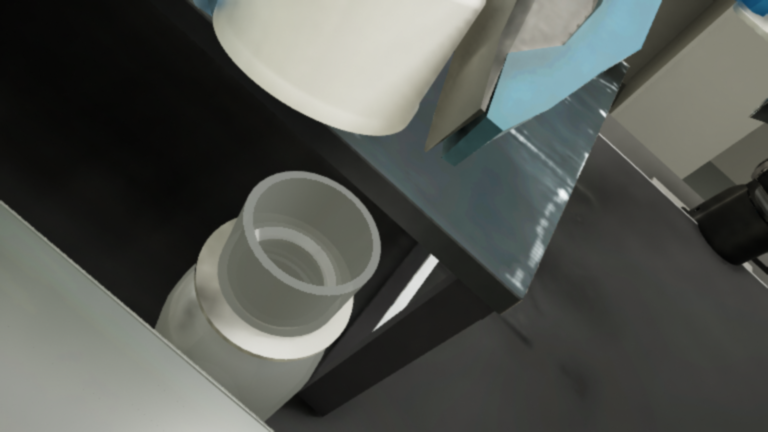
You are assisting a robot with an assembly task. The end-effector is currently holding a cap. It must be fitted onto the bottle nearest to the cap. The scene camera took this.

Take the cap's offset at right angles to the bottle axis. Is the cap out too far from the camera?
Yes
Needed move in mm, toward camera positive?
6 mm
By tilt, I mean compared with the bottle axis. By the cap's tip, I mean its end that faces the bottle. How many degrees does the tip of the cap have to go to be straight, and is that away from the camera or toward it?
9°, away from the camera
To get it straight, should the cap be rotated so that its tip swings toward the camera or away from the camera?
Away from the camera
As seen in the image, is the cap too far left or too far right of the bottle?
Too far left
